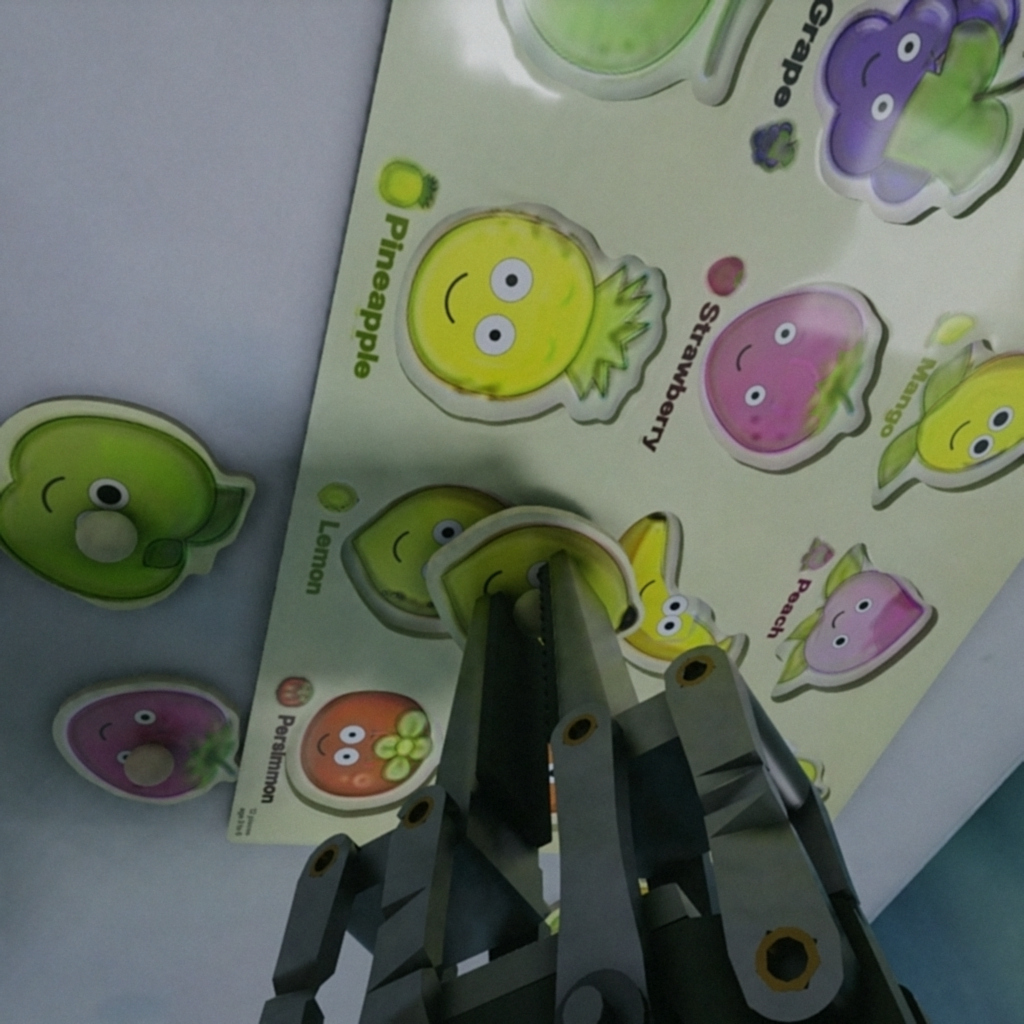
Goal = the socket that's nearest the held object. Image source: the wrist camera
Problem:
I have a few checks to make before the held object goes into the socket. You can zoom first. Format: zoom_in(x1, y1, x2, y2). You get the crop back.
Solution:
zoom_in(220, 280, 800, 860)
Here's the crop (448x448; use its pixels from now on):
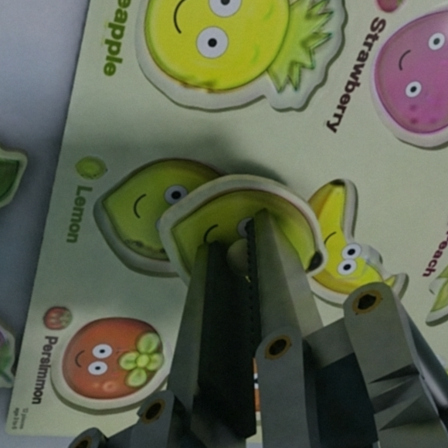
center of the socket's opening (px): (178, 221)
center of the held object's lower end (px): (244, 240)
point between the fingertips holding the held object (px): (248, 256)
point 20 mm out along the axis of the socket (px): (185, 257)
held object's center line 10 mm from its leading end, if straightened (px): (251, 259)
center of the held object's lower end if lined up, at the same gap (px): (183, 249)
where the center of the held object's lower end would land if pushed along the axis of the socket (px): (235, 213)
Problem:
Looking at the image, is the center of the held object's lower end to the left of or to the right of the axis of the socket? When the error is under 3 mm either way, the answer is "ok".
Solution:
right
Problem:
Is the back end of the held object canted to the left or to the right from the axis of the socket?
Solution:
left
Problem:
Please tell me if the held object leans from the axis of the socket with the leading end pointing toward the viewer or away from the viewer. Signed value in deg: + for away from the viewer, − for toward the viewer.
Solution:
4
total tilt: 8°
